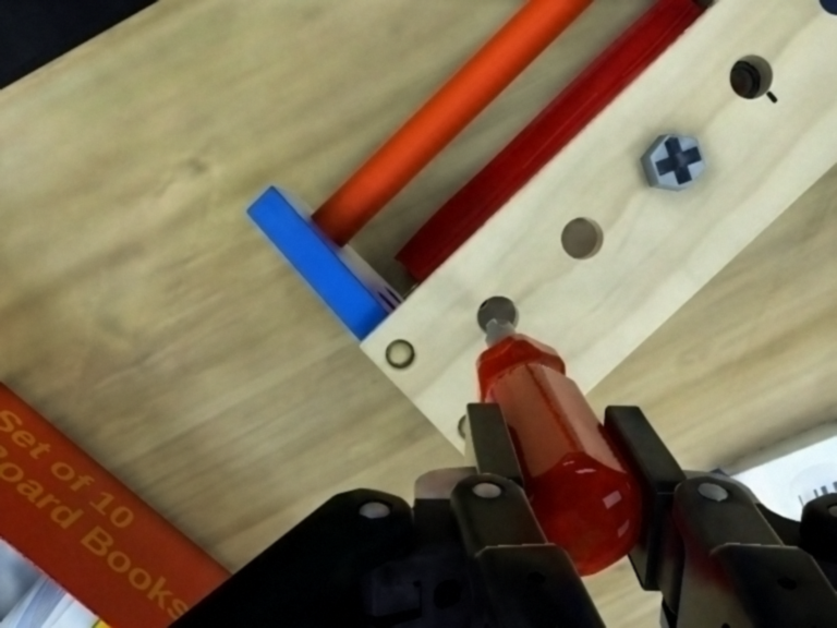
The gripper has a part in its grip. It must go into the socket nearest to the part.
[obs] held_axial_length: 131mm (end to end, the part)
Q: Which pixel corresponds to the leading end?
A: [495, 324]
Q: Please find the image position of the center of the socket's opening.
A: [498, 316]
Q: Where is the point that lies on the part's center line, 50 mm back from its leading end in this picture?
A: [516, 373]
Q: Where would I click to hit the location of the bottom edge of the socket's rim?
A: [498, 337]
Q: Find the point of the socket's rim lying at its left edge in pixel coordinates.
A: [477, 316]
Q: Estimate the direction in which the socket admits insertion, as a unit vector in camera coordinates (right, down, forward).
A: [0.00, -0.11, 0.99]
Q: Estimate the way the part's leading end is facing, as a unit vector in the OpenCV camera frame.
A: [-0.02, -0.26, 0.96]
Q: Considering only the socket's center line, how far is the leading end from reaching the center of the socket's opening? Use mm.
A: Hard to tell when looking along the axis: probably 0 to 25 mm. A side view would settle it.
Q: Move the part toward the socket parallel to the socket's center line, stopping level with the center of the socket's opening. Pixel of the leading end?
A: [492, 320]
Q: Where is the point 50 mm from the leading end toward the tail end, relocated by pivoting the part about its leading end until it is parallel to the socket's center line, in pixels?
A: [513, 346]
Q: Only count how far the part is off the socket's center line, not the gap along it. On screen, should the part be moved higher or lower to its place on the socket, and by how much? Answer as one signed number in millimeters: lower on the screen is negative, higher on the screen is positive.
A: +1.3 mm
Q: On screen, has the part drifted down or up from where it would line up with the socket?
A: Down
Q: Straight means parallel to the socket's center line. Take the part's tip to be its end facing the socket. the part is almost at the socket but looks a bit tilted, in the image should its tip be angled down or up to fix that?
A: its tip should be angled down.
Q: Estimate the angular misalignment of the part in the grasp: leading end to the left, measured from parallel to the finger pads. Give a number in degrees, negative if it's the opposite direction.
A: 1
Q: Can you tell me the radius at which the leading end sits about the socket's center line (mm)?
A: 2.5 mm
